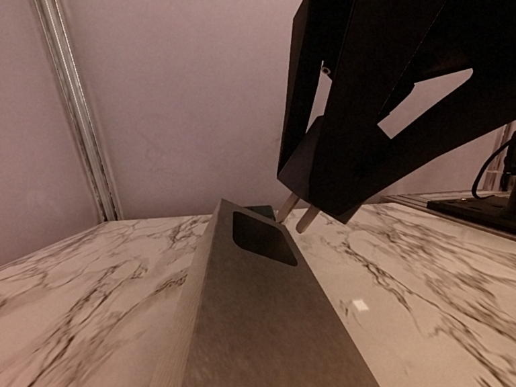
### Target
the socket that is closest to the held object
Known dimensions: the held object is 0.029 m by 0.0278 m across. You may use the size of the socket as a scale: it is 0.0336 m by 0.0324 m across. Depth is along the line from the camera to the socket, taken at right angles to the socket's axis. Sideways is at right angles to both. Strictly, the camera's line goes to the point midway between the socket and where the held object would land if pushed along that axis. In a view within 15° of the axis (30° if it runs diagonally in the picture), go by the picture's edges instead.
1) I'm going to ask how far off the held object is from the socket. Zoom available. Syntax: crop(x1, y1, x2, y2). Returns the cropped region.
crop(210, 130, 390, 310)
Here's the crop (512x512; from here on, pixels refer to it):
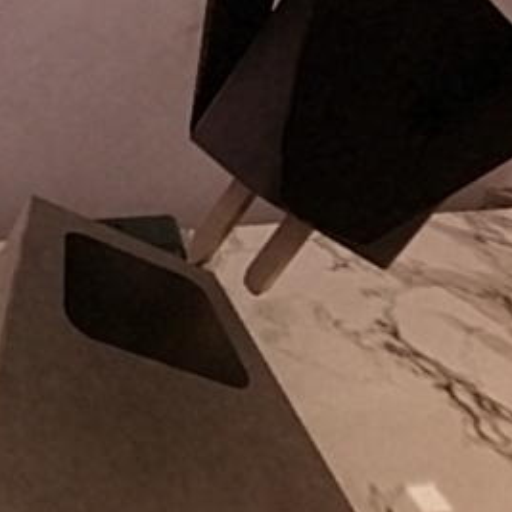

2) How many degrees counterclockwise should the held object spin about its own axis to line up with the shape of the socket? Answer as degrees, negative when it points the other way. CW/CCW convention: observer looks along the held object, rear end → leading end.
-2.9

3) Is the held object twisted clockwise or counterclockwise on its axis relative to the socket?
Counterclockwise

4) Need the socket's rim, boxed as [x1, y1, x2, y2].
[63, 226, 259, 396]

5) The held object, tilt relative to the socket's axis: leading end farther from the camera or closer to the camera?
Closer

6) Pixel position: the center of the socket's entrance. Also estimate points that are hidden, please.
(149, 300)

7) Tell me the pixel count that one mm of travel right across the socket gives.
5.6

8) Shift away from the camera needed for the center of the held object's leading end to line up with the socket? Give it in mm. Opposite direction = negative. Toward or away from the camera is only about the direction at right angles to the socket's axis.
0.9

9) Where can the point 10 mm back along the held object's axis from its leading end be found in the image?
(256, 228)

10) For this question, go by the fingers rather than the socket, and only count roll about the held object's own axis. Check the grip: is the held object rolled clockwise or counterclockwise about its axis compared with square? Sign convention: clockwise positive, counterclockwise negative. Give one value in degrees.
-0.6

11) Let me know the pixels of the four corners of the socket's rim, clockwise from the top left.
(64, 226), (200, 282), (259, 396), (63, 329)

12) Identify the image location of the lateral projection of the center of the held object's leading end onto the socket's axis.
(181, 248)

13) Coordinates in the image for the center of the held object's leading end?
(221, 276)

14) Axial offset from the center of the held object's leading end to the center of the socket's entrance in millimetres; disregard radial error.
11.6 mm
